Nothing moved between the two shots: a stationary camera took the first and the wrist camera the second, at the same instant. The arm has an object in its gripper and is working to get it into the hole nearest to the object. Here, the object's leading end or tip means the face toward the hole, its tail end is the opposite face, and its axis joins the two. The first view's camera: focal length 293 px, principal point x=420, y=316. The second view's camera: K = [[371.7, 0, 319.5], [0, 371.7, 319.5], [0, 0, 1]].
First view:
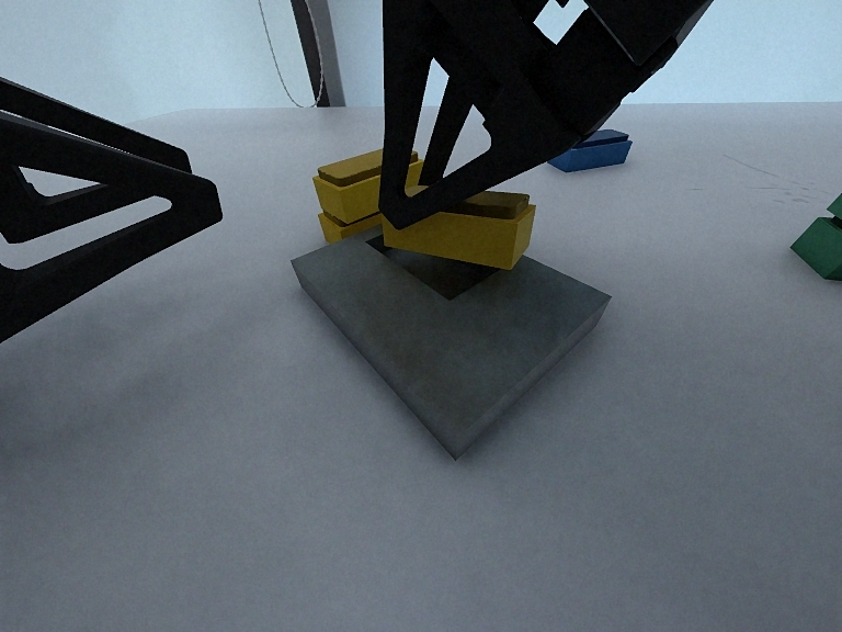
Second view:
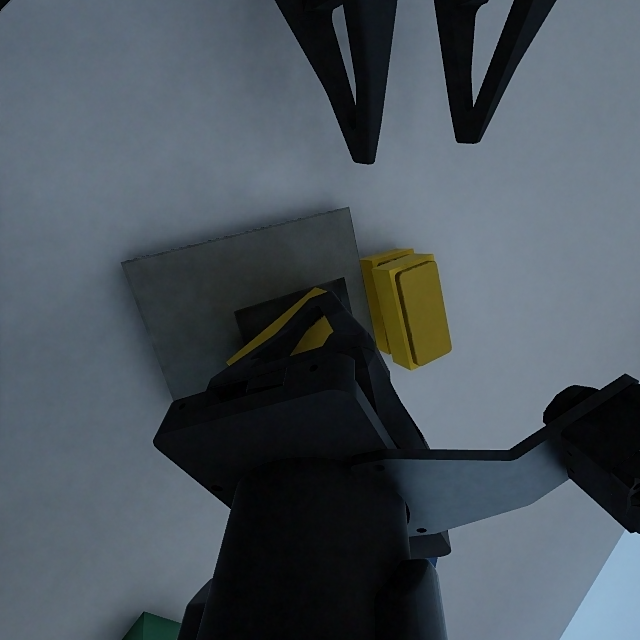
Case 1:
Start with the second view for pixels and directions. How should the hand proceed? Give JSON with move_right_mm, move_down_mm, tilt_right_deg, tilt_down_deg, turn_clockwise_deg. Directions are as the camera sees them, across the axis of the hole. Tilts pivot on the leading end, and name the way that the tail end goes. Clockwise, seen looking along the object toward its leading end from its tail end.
{"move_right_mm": 10.1, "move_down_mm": -9.5, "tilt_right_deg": -9, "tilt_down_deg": -6, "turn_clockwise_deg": 21}
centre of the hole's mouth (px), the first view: x=429, y=253
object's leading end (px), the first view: x=455, y=246
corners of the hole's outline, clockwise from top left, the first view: x=364, y=241, x=415, y=220, x=504, y=266, x=449, y=301
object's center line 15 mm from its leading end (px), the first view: x=456, y=214
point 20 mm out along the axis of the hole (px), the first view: x=428, y=216
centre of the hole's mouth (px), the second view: x=299, y=323
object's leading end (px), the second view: x=286, y=343
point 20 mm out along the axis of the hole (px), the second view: x=312, y=329
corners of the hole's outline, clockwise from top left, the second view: x=233, y=311, x=344, y=276, x=356, y=333, x=252, y=371
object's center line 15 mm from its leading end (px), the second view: x=299, y=351
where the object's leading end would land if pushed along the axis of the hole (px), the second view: x=283, y=340
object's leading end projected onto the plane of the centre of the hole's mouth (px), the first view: x=454, y=257
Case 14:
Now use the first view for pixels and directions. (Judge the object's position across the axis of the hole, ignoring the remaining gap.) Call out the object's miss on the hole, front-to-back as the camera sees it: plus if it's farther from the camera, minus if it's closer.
-4.3 mm
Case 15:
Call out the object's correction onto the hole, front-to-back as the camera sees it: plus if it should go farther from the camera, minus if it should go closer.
+4.3 mm
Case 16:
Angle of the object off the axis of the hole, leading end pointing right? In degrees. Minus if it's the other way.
-1
